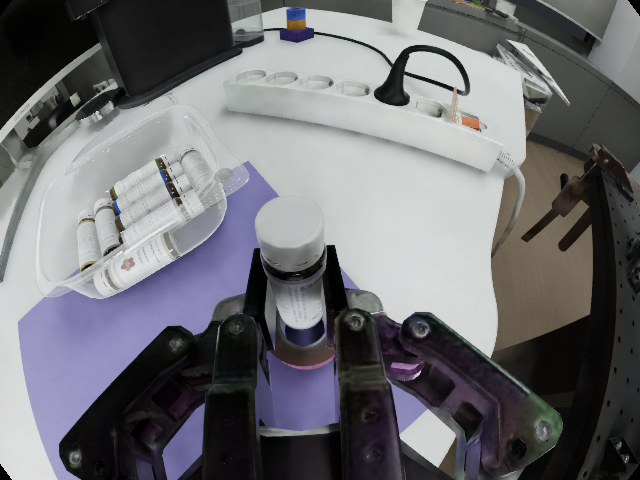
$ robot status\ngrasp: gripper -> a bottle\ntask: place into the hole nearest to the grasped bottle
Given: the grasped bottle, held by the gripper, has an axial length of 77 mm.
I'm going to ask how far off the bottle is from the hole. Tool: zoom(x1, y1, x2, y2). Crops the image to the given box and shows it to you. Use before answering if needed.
zoom(230, 210, 390, 370)
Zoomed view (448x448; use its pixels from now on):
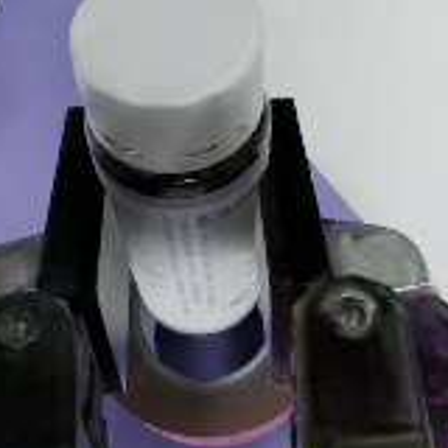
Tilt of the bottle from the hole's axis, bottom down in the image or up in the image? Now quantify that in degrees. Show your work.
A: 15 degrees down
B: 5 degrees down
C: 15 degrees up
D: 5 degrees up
Bottom at [200, 282]
50 mm back along its center line: [182, 152]
If it were straight, that would be at [180, 180]
The difference has a component of 28.5 px up in the image
At about 6.79 px/mm, that's 28.5 / 6.79 = 4.2 mm
Its top leans asin(4.2 / 50) = 5° that way, so its bottom points down in the image
Final answer: B
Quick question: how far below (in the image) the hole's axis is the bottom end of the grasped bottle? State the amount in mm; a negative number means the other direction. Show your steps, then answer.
Bottom at [200, 282], hole at [206, 314]
Gap along the axis ≈ 9.0 mm
Pushed straight in, it lands at [203, 294]
Its miss has a component of 20.3 px up in the image
Scale that way ≈ 4.7 px/mm
Offset = 20.3 / 4.7 = 4.3 mm
Final answer: -4.3
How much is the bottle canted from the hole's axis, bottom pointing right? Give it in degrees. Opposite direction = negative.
0
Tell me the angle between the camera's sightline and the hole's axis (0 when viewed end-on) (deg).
14 degrees
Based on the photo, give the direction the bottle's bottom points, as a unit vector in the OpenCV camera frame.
[-0.01, 0.58, 0.81]
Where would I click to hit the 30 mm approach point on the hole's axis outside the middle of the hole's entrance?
[198, 273]
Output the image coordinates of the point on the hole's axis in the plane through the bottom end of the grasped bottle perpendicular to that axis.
[204, 303]
